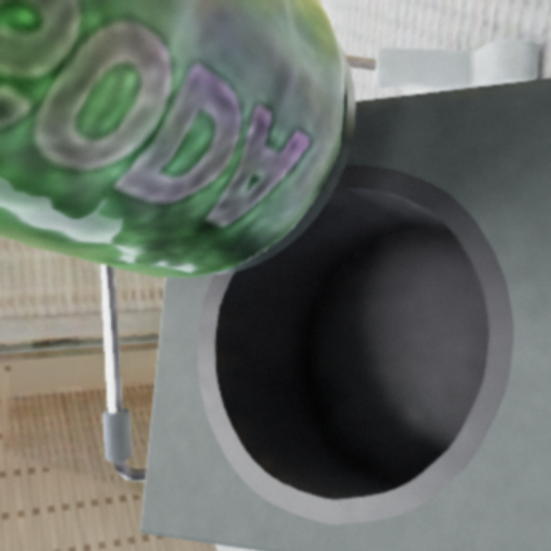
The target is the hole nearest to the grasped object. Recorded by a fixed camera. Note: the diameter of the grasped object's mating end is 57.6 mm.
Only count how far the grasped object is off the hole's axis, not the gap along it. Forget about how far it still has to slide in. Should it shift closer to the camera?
Yes

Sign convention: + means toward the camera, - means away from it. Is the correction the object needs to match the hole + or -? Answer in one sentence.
The correction is +.

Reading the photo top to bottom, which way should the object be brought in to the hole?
Toward the bottom

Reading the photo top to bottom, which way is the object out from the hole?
Toward the top

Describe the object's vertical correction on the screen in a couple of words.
Move it down
